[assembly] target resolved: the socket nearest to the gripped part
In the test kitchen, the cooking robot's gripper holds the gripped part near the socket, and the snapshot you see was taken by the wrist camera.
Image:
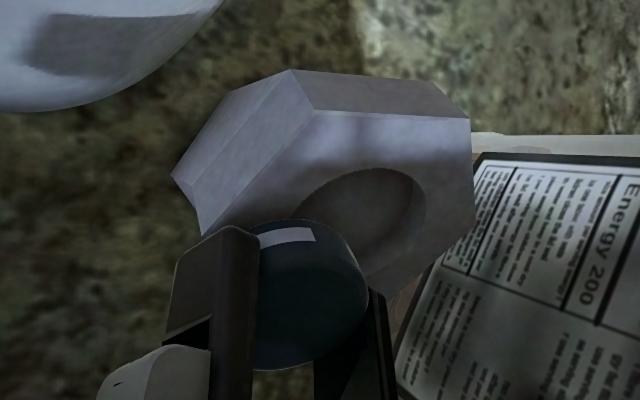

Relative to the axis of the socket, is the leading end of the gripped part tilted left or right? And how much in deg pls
right, 0.6°
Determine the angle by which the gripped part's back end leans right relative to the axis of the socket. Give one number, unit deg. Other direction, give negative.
-0.6
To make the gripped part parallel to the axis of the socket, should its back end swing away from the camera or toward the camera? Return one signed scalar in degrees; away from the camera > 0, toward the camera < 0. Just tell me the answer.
3.7
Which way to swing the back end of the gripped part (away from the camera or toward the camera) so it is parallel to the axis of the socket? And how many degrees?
away, 3.7°
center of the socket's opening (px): (356, 231)
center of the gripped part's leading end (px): (278, 278)
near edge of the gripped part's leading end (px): (251, 226)
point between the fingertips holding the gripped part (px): (289, 270)
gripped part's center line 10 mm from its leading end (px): (288, 308)
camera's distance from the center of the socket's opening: 12.8 cm
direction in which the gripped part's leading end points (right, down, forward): [-0.28, -0.59, 0.76]
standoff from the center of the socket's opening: 4.2 mm
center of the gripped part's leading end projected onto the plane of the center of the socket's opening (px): (274, 266)
